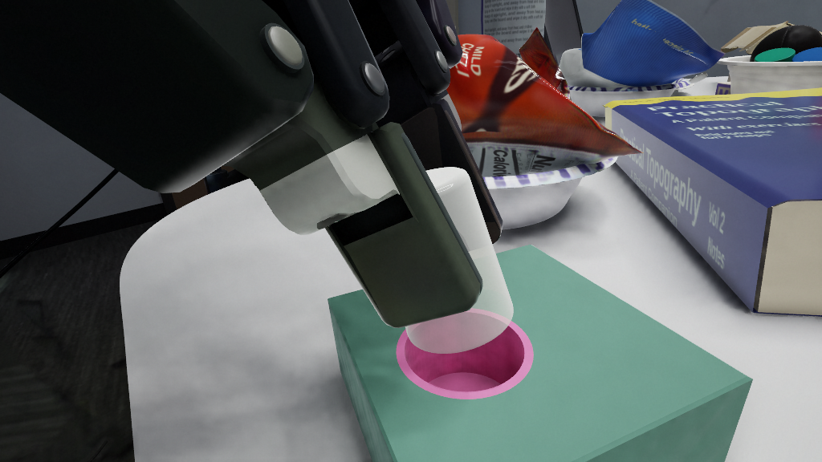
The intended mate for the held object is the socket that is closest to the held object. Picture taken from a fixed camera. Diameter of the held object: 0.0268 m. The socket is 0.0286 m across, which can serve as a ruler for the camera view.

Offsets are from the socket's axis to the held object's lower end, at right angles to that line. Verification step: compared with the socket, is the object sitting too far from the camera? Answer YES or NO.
YES

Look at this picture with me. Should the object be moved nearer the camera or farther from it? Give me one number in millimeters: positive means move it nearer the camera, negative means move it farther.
+4.3 mm

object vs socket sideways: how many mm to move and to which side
0.8 mm, right

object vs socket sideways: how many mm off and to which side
0.8 mm, left

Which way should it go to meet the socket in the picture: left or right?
Right

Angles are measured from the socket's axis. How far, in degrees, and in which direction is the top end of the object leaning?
13° to the left

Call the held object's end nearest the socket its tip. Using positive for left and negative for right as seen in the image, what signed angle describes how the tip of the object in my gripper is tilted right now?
-13°

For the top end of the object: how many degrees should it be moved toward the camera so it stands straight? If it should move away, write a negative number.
+2°

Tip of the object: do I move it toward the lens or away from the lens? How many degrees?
Away from the lens, 2°
